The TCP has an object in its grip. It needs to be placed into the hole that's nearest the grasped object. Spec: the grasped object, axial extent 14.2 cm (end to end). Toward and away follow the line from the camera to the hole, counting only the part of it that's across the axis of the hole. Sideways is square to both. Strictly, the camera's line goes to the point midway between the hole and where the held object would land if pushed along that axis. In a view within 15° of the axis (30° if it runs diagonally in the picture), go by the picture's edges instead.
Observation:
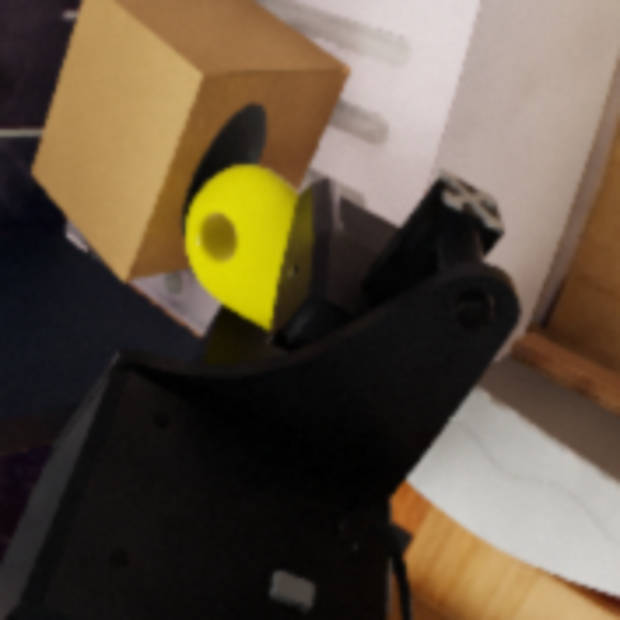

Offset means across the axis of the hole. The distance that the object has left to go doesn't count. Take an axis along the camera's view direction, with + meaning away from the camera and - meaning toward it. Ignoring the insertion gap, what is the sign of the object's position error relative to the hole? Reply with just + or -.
-
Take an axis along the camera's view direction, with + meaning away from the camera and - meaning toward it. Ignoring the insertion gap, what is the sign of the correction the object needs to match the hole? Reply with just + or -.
+
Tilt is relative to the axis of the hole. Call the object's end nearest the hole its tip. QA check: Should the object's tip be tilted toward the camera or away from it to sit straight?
The tip should be tilted 10.1° away from the camera.
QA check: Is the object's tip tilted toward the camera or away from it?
The tip is tilted 10.1° toward the camera.
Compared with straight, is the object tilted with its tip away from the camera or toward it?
It's tilted with its tip toward the camera.
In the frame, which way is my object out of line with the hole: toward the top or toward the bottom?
bottom
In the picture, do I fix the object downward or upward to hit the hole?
Fix it upward in the picture.
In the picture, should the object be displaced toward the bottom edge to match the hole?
No
